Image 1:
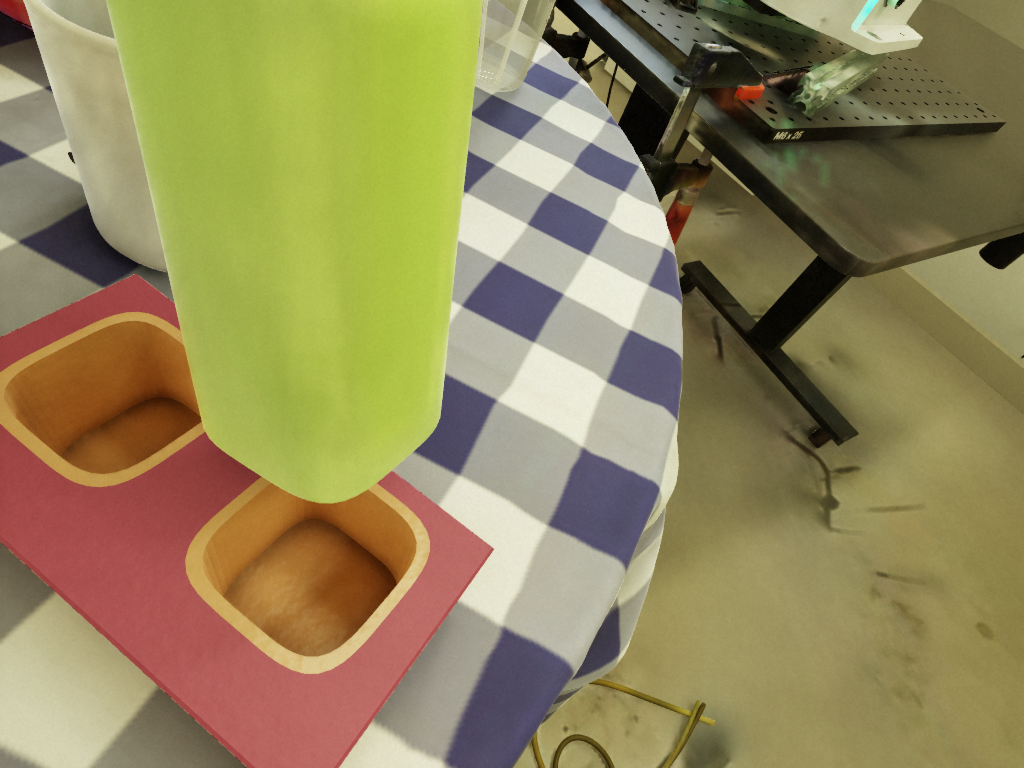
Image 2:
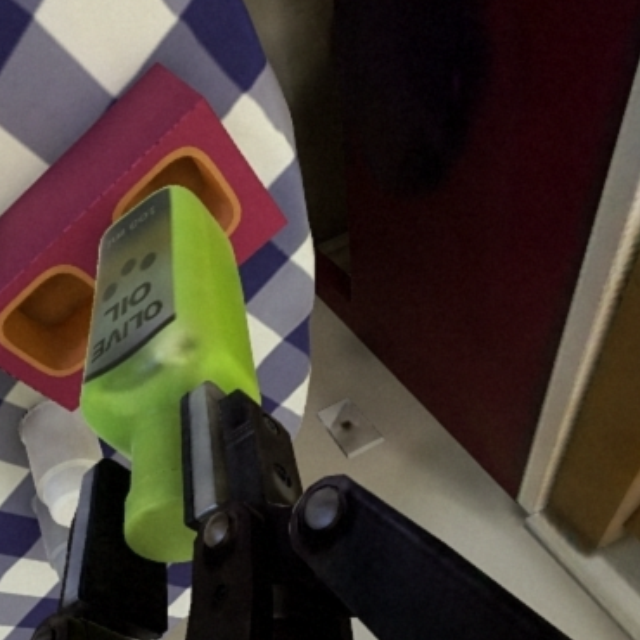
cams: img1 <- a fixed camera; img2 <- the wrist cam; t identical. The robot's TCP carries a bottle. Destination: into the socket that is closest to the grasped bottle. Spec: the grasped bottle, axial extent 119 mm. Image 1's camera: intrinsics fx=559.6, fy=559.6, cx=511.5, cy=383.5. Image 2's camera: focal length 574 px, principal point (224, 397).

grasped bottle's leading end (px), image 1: (328, 423)
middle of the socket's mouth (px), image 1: (316, 549)
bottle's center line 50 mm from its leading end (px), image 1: (318, 195)
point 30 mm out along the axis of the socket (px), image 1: (318, 494)
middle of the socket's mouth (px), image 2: (179, 217)
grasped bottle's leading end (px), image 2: (167, 248)
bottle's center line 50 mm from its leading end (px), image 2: (176, 332)
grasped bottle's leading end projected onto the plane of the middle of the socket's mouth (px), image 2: (142, 211)
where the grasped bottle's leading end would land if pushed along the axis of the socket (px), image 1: (324, 489)
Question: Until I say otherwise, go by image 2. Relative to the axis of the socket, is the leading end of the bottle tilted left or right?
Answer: right
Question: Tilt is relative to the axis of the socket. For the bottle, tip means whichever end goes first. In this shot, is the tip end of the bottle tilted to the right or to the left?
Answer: It's tilted to the right.
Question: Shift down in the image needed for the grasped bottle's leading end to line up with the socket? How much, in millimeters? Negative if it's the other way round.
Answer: 4.9
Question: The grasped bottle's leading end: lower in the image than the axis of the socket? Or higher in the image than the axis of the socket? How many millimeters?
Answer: higher, 4.9 mm
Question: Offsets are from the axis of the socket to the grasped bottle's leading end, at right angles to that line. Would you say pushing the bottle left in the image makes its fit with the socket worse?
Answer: Yes
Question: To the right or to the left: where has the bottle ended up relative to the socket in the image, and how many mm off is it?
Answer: To the left, 14.9 mm
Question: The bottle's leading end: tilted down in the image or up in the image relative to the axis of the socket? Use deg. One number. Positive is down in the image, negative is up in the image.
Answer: -1
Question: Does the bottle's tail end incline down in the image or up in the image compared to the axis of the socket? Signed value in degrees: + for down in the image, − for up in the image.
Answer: 1
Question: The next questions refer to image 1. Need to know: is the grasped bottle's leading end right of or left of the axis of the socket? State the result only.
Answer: right
